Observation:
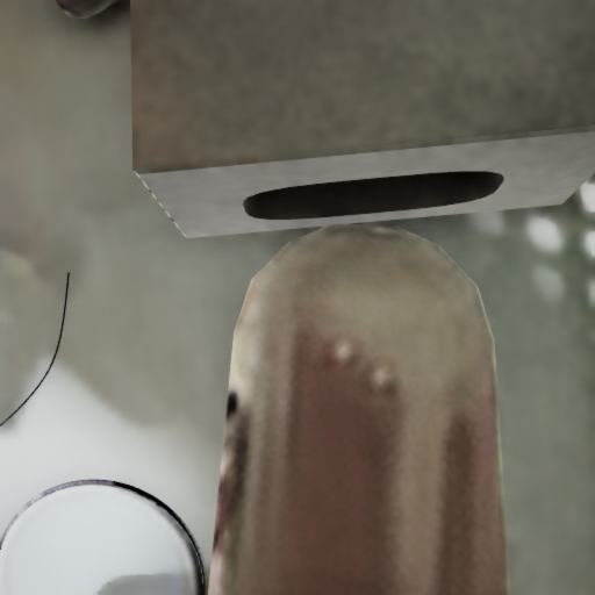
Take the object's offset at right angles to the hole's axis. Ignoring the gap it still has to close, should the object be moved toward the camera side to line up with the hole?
No

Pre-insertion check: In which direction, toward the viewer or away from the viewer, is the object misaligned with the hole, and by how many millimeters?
Toward the viewer, 1 mm

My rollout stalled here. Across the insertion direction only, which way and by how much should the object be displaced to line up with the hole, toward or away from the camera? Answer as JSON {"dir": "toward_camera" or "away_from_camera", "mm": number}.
{"dir": "away_from_camera", "mm": 1}

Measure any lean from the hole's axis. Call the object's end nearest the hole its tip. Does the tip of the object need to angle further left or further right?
Further left

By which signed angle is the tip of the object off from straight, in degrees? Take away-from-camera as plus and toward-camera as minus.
+9°

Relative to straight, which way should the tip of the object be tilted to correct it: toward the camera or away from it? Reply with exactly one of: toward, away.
toward

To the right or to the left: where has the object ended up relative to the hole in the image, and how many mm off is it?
To the left, 2 mm
